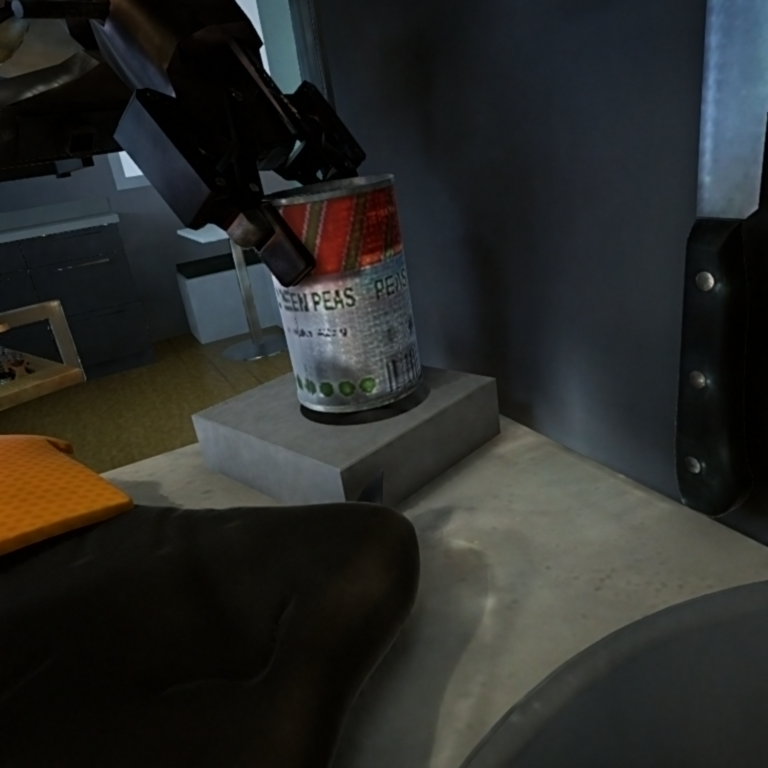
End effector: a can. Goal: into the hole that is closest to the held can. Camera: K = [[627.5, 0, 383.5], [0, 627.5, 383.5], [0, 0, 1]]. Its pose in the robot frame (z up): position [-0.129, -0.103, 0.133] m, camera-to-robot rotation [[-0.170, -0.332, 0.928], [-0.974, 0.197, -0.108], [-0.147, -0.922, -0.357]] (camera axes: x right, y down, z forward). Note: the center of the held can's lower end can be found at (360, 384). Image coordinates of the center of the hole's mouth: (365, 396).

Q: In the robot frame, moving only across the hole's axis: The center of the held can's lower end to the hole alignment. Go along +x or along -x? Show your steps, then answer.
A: Move right ≈ 1.4 mm, along [-0.08, -1.00, 0.00]
Move to the far side ≈ -12.4 mm, along [1.00, -0.08, 0.00]
x: 1.4 × -0.08 + -12.4 × 1.0 = -12.5 mm
So: -x
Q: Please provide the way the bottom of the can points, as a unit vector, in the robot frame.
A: [0.02, -0.01, -1.00]
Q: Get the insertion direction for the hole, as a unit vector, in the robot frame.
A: [0.00, 0.00, -1.00]
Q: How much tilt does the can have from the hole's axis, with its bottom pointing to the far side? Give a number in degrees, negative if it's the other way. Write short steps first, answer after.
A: If it were straight, the can would be seen about 69° from end-on
It's seen about 68° from end-on
Its tail end leans 69 - 68 = 1° to the near side, so its bottom points to the far side
So: +1
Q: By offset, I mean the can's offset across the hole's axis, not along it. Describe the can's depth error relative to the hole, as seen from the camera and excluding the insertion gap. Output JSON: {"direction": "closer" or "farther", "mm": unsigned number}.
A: {"direction": "farther", "mm": 12.4}
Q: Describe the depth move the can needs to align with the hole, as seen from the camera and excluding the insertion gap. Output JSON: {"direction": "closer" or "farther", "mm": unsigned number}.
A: {"direction": "closer", "mm": 12.4}
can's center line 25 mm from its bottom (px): (353, 344)
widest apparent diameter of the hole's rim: 132 px
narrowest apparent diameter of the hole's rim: 49 px
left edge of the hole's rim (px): (299, 407)
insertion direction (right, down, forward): [0.15, 0.92, 0.36]
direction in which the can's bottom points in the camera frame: [0.16, 0.91, 0.38]
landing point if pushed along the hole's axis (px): (361, 389)
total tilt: 1°
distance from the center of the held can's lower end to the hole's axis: 12.4 mm
